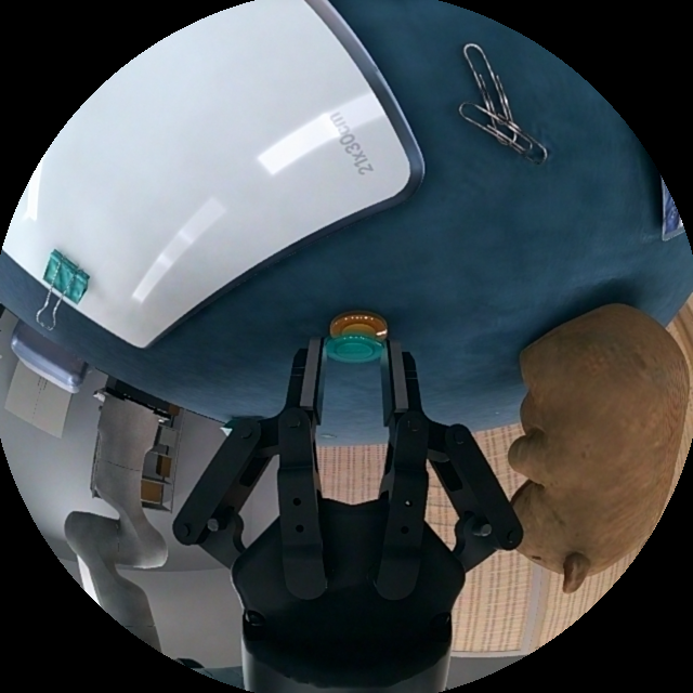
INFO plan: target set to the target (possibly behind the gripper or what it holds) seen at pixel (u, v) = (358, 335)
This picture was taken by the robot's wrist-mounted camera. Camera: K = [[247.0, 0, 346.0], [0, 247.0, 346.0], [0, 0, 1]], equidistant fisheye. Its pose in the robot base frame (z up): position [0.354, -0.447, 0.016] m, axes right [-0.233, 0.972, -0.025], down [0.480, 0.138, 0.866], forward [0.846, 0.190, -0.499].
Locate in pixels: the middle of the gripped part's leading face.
(354, 341)
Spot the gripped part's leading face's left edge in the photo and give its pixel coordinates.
(325, 341)
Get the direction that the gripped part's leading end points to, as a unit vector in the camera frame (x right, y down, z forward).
[0.04, -0.89, 0.45]
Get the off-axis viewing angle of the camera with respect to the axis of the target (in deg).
57.5
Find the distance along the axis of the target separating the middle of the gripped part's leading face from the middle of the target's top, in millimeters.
5.2
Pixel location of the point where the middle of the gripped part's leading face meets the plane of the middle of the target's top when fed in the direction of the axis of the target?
(354, 333)
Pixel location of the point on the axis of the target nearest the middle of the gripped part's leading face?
(358, 343)
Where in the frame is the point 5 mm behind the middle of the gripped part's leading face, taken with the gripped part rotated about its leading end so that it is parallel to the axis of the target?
(354, 350)
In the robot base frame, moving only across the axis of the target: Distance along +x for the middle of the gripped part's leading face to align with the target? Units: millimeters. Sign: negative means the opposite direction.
1.3
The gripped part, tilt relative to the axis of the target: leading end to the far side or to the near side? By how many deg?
3.4° to the near side
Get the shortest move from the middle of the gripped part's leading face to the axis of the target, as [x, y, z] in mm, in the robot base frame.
[1.3, 2.5, 0.0]
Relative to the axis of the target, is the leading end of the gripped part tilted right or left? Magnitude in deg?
0.8° right
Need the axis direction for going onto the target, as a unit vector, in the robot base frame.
[0.00, 0.00, -1.00]
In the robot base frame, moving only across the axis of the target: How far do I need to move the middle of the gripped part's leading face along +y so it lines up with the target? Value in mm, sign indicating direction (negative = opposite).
2.5
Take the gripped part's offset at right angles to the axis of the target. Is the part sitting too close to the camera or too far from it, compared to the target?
Too close
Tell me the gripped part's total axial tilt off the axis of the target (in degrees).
3.5
